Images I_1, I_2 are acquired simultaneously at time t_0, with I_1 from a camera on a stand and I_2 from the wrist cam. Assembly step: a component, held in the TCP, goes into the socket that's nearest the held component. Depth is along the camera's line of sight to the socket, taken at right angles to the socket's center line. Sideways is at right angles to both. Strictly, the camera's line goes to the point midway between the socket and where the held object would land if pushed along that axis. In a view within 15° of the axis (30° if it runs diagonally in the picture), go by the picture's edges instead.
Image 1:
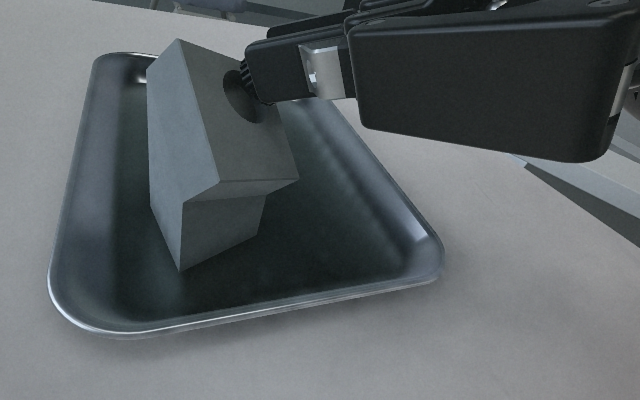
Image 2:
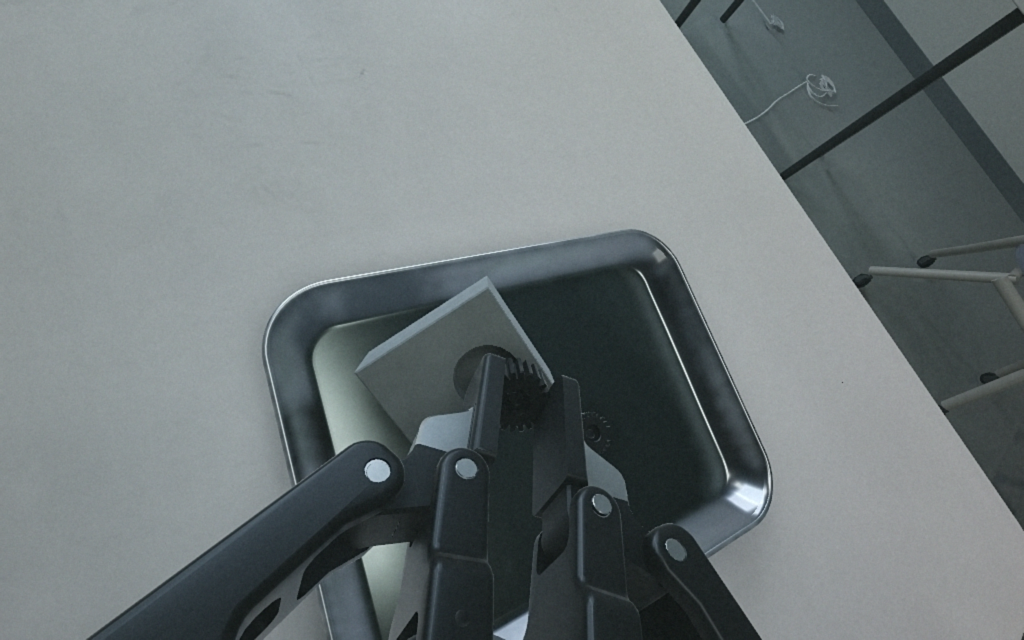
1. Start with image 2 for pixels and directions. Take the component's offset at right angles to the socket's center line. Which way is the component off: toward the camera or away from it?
Away from the camera, 3 mm.
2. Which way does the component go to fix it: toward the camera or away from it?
Toward the camera, 3 mm.
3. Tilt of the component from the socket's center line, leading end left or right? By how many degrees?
Left, 1 deg
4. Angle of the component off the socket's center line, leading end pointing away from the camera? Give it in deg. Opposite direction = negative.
-2
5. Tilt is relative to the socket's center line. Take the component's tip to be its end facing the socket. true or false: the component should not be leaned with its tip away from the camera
false
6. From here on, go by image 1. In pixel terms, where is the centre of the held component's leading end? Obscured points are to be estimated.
[258, 82]
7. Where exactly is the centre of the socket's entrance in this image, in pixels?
[246, 96]
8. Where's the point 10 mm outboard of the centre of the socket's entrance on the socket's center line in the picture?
[263, 84]
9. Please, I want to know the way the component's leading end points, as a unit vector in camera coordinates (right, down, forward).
[-0.81, 0.31, 0.50]
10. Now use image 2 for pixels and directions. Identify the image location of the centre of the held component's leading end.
[513, 386]
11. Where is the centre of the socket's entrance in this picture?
[487, 377]
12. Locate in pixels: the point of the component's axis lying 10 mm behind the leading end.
[516, 400]
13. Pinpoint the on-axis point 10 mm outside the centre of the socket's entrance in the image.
[488, 389]
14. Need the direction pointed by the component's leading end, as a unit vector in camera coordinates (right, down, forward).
[-0.08, -0.30, 0.95]
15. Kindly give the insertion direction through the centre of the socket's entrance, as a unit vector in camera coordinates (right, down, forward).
[-0.07, -0.26, 0.96]
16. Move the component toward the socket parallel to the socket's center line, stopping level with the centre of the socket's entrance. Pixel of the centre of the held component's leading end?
[513, 383]
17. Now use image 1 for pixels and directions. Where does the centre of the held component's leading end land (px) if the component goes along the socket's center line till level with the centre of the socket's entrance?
[253, 86]
